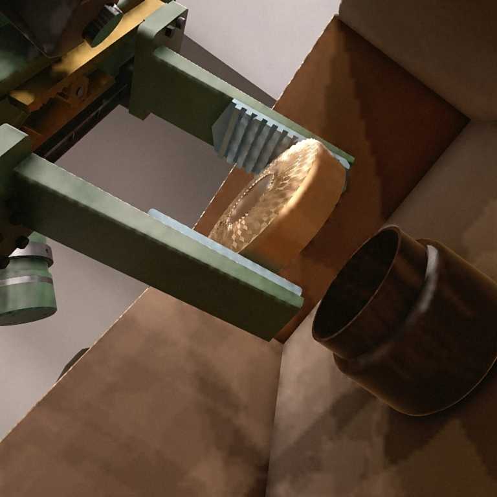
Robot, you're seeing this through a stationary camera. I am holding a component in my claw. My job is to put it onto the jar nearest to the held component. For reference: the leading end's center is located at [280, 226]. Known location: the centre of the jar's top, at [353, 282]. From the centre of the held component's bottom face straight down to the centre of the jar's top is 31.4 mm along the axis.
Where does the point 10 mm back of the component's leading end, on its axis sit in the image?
[258, 206]
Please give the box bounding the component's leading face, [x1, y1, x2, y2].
[224, 163, 346, 294]
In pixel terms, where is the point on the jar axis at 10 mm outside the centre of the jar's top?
[329, 266]
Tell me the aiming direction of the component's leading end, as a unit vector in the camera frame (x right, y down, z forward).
[0.73, 0.62, 0.29]
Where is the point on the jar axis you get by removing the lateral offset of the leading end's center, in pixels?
[277, 229]
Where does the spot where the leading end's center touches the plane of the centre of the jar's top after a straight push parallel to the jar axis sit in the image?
[358, 280]
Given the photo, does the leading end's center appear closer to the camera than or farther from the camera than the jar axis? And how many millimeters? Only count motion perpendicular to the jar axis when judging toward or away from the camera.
3.0 mm closer
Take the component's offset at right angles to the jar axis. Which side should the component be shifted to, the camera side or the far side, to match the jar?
The far side, 3.0 mm.
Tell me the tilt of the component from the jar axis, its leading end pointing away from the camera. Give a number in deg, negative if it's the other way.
+13
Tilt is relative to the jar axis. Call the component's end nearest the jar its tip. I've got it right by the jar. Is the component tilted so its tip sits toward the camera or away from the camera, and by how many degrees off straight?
Tip away from the camera, 13°
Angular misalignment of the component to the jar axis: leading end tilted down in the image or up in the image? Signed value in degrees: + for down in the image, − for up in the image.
+7
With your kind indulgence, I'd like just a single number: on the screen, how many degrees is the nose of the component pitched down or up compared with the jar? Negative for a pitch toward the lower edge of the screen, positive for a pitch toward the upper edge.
-7°
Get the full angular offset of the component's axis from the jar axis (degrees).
15
